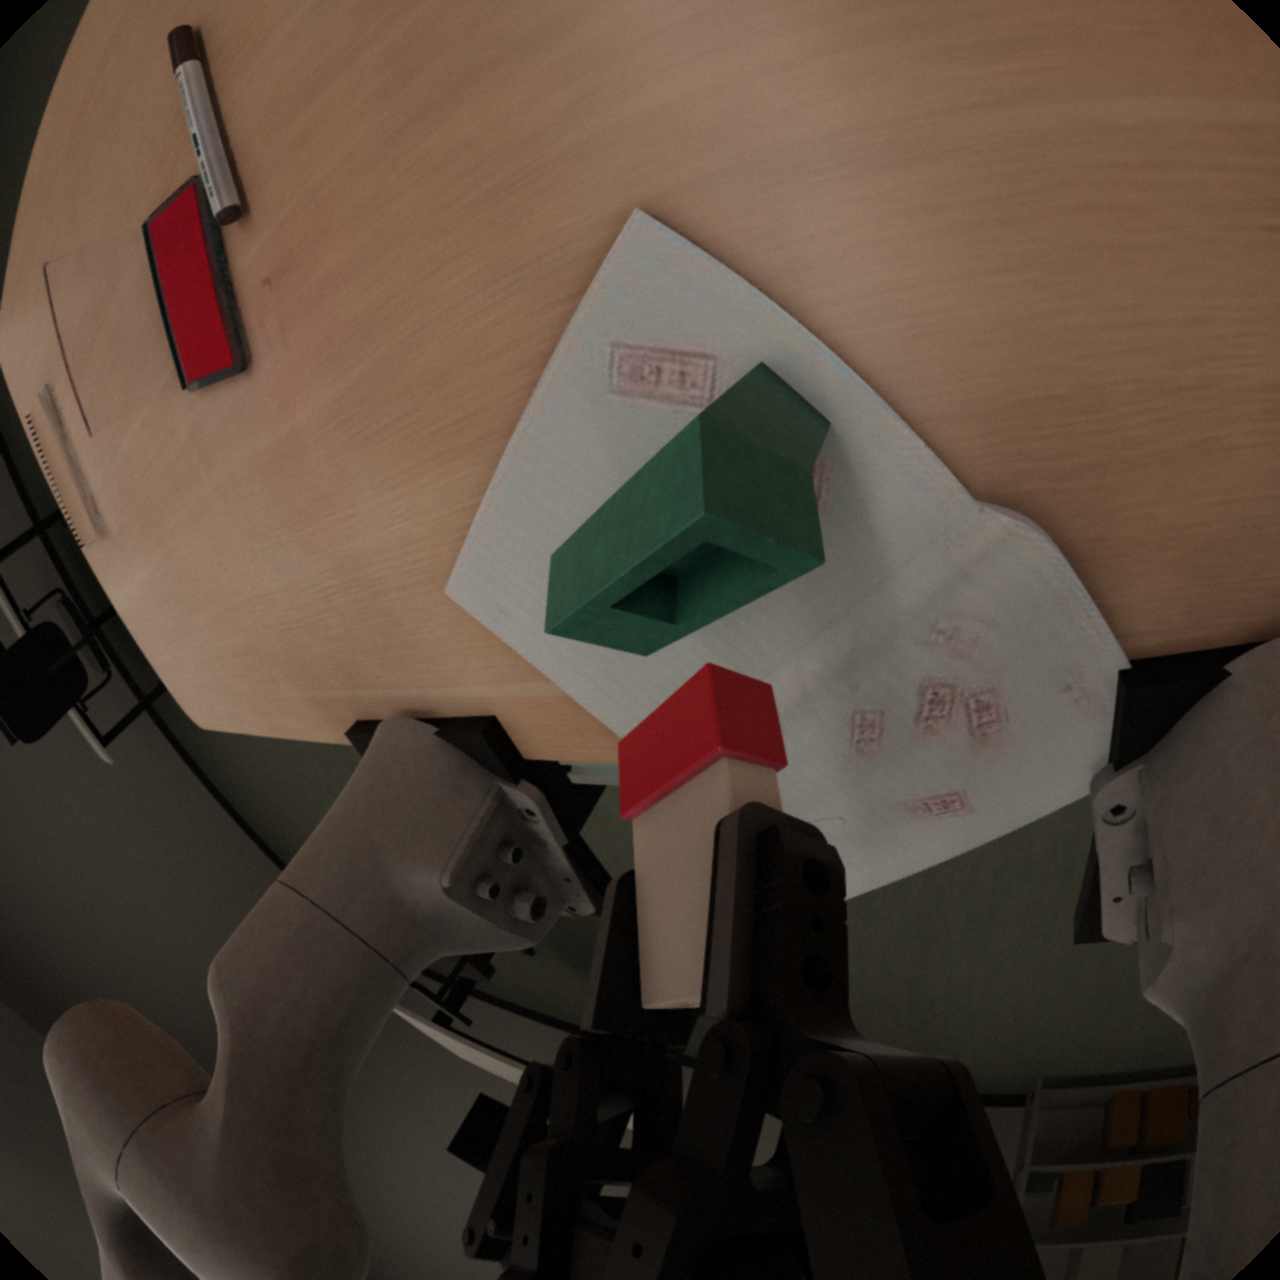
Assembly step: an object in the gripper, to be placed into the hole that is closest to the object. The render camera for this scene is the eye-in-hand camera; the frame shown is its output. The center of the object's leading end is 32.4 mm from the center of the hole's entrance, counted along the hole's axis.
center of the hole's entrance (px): x=689, y=589
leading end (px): x=690, y=714
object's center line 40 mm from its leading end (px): x=708, y=880
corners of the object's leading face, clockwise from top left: x=616, y=742, x=707, y=660, x=773, y=683, x=677, y=757
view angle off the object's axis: 58°
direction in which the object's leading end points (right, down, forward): [-0.05, -0.77, 0.63]
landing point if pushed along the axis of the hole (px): x=688, y=589
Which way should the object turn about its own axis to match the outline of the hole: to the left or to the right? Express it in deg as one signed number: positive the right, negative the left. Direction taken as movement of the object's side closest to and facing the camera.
0
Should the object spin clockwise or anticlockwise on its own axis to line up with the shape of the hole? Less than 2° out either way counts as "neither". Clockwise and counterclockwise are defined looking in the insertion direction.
neither
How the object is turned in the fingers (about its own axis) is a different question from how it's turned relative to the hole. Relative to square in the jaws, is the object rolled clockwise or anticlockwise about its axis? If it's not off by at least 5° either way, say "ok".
ok
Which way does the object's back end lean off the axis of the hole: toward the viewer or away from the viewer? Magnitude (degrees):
toward, 18°
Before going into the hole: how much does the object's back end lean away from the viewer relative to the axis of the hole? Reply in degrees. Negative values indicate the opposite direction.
-18
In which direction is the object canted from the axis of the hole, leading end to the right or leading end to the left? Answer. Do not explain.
left
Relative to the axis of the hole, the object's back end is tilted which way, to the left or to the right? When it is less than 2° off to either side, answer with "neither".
right
